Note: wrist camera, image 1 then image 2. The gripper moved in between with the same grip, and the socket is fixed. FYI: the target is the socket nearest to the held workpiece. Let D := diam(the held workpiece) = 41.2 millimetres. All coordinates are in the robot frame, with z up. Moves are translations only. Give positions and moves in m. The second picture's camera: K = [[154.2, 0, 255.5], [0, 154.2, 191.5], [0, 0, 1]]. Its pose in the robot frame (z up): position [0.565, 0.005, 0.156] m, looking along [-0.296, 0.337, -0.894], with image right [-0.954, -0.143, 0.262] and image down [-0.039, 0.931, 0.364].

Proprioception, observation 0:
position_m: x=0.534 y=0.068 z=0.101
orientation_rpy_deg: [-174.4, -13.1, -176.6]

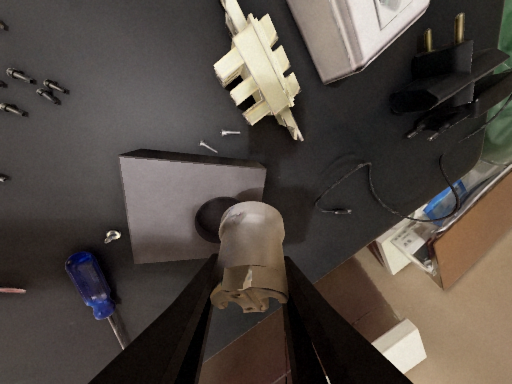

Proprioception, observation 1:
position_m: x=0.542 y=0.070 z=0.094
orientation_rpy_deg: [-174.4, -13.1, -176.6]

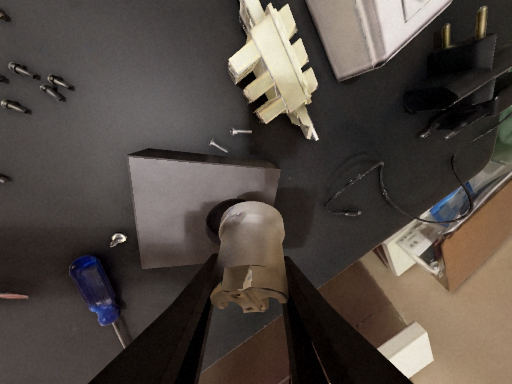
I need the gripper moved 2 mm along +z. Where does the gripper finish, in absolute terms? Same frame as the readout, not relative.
x=0.542 y=0.070 z=0.096
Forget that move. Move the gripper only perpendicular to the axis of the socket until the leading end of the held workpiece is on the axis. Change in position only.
x=0.009 y=0.009 z=0.000
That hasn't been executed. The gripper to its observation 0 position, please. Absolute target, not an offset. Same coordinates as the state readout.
x=0.534 y=0.068 z=0.101
